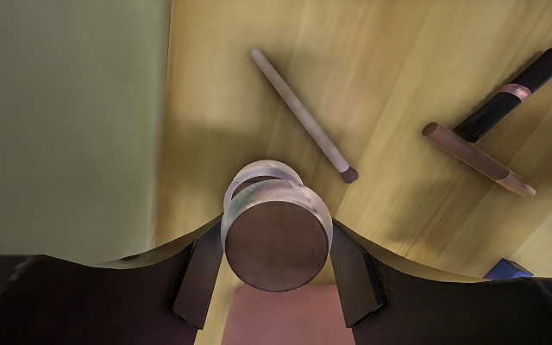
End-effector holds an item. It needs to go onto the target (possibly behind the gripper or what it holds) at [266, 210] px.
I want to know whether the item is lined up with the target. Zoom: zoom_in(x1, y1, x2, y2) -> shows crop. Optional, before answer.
zoom_in(210, 100, 410, 300)
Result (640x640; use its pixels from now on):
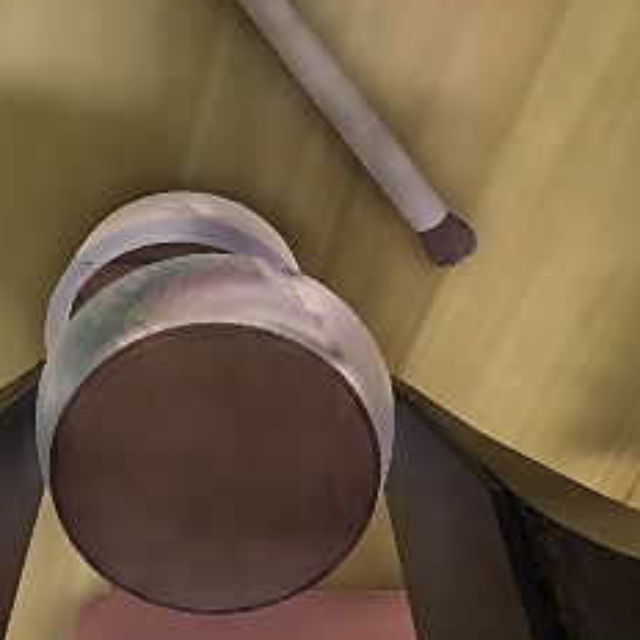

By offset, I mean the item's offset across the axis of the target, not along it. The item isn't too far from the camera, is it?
No, it isn't.

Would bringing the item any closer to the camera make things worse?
Yes

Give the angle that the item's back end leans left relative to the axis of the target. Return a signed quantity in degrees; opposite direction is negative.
0

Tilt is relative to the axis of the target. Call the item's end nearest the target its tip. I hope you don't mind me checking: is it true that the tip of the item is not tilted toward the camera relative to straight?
Yes

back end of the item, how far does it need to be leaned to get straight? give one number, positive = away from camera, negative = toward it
+7°
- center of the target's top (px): x=180, y=351
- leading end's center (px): x=214, y=425
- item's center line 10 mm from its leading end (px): x=214, y=453
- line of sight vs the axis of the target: 32°
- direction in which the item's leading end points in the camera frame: [0.00, -0.23, 0.97]
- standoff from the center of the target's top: 37.3 mm
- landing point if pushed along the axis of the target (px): x=216, y=335
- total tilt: 7°
